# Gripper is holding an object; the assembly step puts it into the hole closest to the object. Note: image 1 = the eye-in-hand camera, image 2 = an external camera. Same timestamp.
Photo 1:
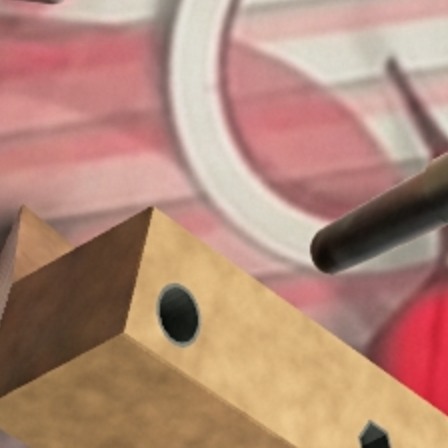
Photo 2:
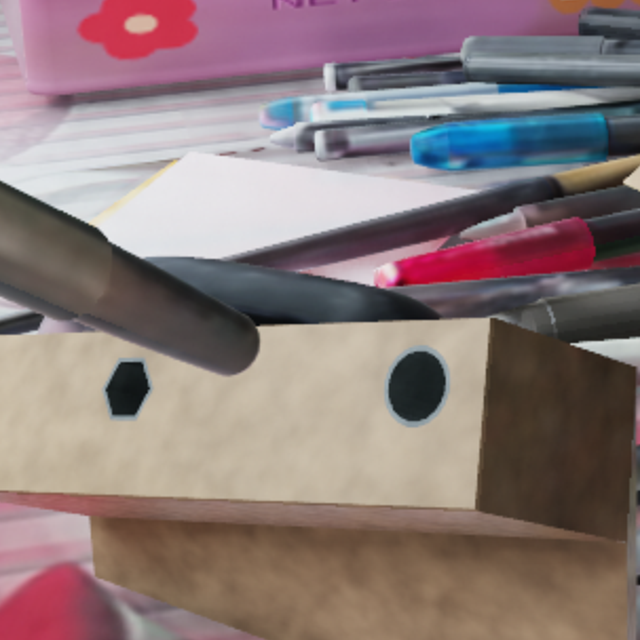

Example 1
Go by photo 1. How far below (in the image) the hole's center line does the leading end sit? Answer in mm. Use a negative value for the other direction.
1.9

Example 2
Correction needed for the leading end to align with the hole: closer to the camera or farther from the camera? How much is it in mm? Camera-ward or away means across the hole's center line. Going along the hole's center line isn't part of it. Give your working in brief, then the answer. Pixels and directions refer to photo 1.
Photo 1: leading end at (322, 254), hole at (178, 314)
Photo 2: leading end at (240, 348), hole at (416, 386)
Let g be the gap along the axis, d the offset away from photo 1's camera, and s the offset downward in photo 1
s ≈ 1.9 mm
In photo 1 it looks 21.4 mm out along the axis: 0.75 g + 0.66 d = 21.4
In photo 2 it looks 1.2 mm across the axis (down is positive): 0.85 d - 0.52 s = 1.2
Solving: g = 26.3 mm, d = 2.6 mm
So: 2.6 mm closer

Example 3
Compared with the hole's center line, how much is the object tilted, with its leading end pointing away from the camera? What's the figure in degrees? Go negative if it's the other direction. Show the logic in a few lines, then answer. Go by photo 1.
If it were straight, the object would be seen about 53° from end-on
It's seen about 47° from end-on
Its back end leans 53 - 47 = 6° closer to the camera, so its leading end points farther from the camera
So: 6

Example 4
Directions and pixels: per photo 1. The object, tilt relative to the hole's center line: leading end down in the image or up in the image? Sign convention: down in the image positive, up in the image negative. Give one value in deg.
-1
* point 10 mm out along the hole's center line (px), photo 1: (227, 289)
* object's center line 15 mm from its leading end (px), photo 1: (393, 218)
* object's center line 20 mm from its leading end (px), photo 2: (114, 291)
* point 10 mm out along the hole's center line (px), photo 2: (361, 370)
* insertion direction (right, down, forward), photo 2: [0.60, 0.29, 0.75]
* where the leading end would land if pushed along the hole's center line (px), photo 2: (393, 390)
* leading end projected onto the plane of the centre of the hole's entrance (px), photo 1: (194, 321)

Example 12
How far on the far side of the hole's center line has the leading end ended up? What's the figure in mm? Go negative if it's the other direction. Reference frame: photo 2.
3.0

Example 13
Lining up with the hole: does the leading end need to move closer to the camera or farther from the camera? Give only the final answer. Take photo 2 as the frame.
closer
